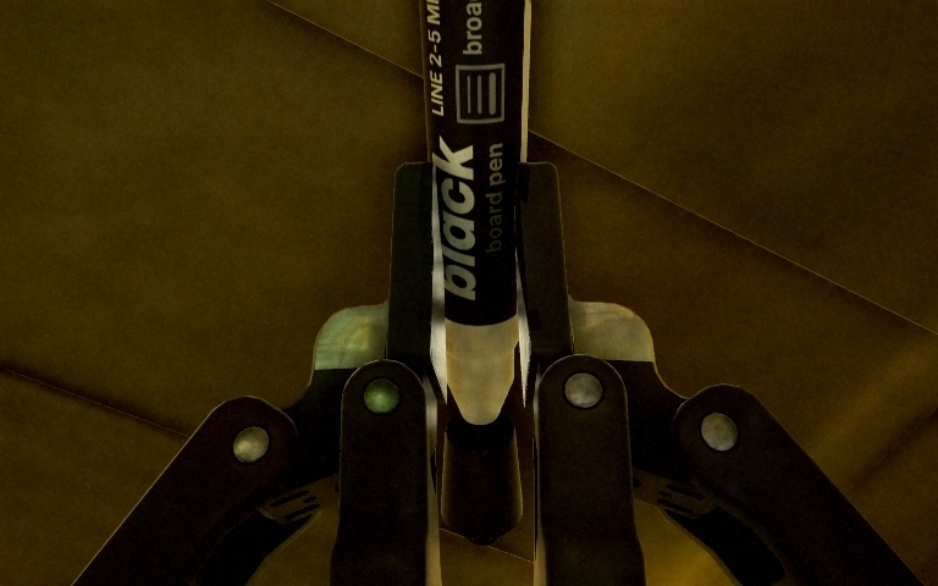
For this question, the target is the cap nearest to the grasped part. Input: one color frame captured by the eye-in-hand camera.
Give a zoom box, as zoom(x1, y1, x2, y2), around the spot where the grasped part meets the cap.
zoom(330, 220, 650, 540)
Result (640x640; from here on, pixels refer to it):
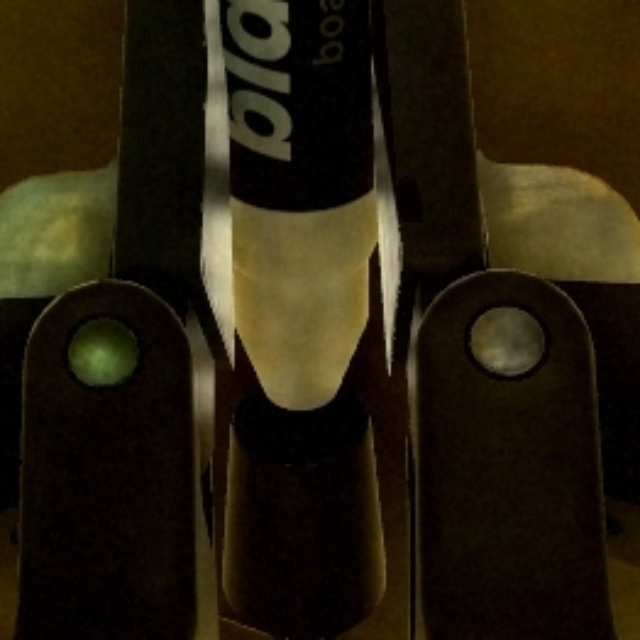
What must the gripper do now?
Move the grasped part 2 mm to the near side. Then slide it straight in.
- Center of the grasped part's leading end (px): [301, 386]
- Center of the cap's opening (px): [300, 422]
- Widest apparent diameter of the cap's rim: 134 px
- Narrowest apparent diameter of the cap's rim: 87 px
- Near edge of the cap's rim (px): [301, 468]
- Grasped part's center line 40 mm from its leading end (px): [297, 63]
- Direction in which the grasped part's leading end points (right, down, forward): [0.02, 0.86, 0.52]
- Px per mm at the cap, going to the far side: 5.9
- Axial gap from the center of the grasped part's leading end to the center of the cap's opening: 3 mm
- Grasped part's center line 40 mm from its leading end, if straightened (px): [293, 59]
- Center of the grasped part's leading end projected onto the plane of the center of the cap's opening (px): [301, 408]
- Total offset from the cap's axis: 2 mm
